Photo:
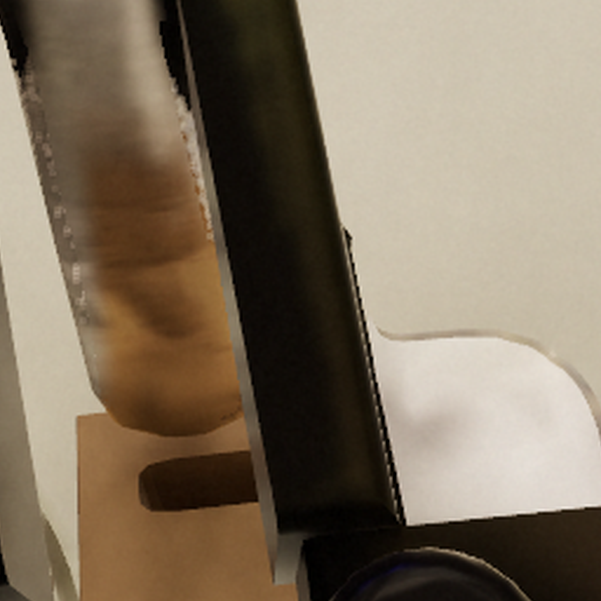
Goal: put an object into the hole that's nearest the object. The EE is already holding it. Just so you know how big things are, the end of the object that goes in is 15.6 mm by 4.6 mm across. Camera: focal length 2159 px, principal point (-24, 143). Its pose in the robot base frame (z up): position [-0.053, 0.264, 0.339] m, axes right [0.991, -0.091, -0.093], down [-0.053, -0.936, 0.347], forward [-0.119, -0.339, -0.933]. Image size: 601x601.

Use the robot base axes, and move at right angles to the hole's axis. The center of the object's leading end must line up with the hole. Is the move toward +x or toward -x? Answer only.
+x

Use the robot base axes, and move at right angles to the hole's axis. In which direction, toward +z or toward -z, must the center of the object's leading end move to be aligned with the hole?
+z

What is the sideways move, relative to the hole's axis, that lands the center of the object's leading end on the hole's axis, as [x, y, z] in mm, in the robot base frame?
[3.0, -2.1, 4.4]

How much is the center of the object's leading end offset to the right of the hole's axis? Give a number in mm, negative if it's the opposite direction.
-1.9

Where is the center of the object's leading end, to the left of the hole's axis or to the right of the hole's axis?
Left

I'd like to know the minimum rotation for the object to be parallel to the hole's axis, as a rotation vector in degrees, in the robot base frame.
[-18, -4, 3]

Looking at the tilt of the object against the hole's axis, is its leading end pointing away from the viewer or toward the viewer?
Away

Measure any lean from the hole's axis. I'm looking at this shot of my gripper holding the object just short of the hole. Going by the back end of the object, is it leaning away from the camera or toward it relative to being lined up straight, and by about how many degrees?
Toward the camera, 19°

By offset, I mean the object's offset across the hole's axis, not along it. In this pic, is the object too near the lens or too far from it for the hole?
Too far

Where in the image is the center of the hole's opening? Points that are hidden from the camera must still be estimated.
(221, 479)

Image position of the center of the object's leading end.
(185, 422)

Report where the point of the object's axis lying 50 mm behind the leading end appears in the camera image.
(148, 268)

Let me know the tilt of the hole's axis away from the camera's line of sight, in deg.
32 degrees

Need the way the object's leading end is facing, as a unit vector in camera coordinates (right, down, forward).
[0.15, 0.37, 0.92]

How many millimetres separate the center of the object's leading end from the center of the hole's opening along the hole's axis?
3.9 mm

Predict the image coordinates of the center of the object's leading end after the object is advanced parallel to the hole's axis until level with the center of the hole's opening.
(191, 442)

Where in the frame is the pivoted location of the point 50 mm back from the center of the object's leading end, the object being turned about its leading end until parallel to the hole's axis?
(89, 111)
